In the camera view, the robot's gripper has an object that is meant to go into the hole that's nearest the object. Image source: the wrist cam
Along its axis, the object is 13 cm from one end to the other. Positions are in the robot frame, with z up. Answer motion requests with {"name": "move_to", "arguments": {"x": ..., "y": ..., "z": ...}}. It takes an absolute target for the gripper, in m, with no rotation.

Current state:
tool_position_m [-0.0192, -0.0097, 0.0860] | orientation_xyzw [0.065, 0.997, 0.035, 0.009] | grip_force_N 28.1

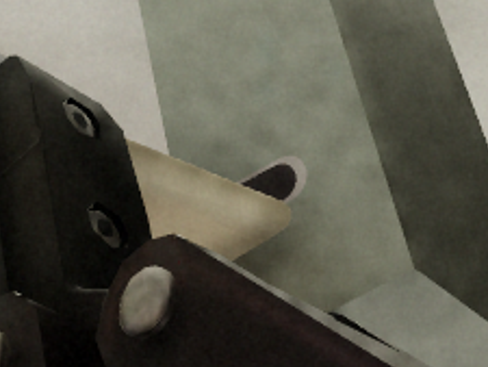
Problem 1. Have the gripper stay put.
{"name": "move_to", "arguments": {"x": -0.0192, "y": -0.0097, "z": 0.0860}}
